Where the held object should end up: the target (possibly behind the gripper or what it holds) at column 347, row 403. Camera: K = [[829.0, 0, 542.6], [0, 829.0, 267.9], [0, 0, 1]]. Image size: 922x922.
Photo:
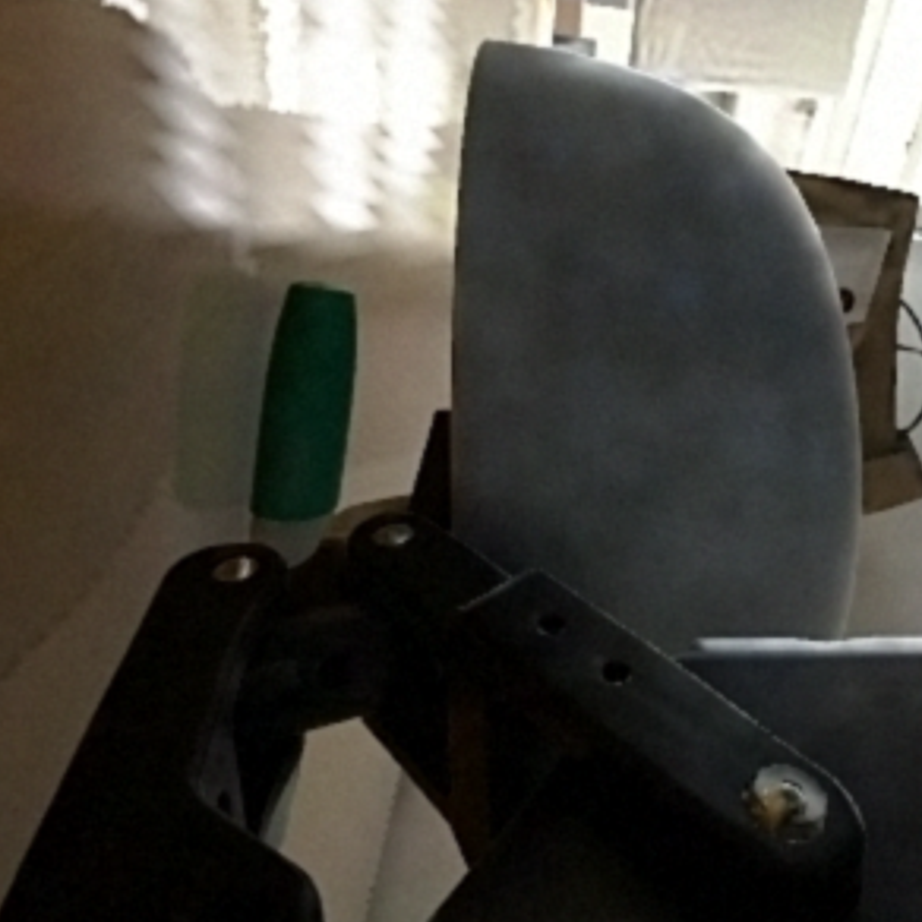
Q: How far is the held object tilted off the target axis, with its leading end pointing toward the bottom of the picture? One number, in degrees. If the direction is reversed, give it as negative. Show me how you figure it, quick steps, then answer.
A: Leading end at [493, 424]
50 mm back along its center line: [705, 423]
If it were straight, that would be at [705, 452]
The difference has a component of 29.2 px toward the top of the picture
At about 4.34 px/mm, that's 29.2 / 4.34 = 6.7 mm
Its tail end leans asin(6.7 / 50) = 8° that way, so its leading end points toward the bottom of the picture
Final answer: 8
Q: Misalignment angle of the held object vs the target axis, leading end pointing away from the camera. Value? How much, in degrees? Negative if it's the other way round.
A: -1
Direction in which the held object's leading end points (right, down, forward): [-1.00, 0.01, 0.01]
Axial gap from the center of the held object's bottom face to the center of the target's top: 34.6 mm
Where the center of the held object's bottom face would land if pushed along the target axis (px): [349, 405]
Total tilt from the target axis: 8°
